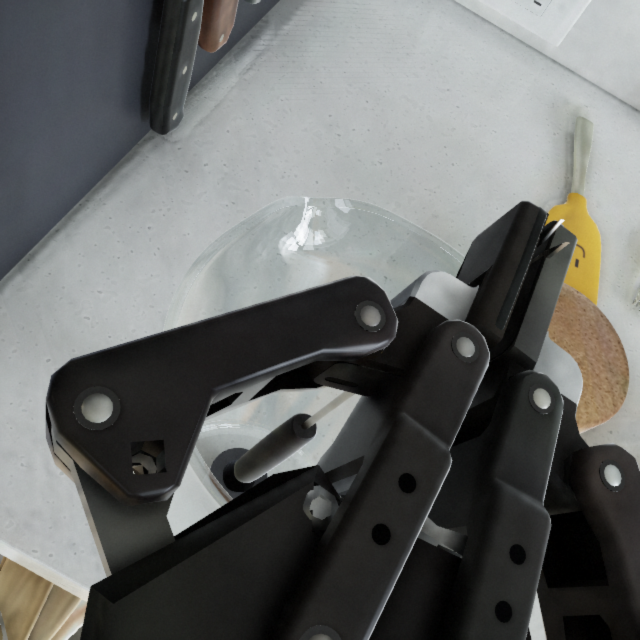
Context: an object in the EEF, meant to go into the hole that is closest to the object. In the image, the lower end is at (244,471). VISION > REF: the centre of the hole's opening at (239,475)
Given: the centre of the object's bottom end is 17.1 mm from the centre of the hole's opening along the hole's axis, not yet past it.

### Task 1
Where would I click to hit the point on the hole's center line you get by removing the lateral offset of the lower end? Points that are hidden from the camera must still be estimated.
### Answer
(246,465)
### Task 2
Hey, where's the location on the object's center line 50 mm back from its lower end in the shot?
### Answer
(280,444)
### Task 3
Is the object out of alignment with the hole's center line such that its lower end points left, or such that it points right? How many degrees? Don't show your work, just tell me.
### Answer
left, 5°
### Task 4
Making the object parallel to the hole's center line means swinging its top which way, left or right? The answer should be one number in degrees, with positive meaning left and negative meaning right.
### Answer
5
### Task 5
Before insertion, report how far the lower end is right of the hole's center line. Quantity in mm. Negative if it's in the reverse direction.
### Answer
-0.6
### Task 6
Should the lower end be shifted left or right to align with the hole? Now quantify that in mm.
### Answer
right, 0.6 mm
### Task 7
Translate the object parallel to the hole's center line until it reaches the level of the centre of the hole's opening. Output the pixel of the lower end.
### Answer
(237,481)
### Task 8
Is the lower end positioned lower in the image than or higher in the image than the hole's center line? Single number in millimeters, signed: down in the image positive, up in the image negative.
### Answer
3.0
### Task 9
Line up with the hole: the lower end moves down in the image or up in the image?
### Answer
up
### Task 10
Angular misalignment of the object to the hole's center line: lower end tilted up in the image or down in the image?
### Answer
up
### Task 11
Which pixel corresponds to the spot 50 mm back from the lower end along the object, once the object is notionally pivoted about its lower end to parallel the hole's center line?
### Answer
(270,434)
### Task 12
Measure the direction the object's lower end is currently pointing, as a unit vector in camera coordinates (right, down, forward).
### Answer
[-0.39, 0.41, 0.83]
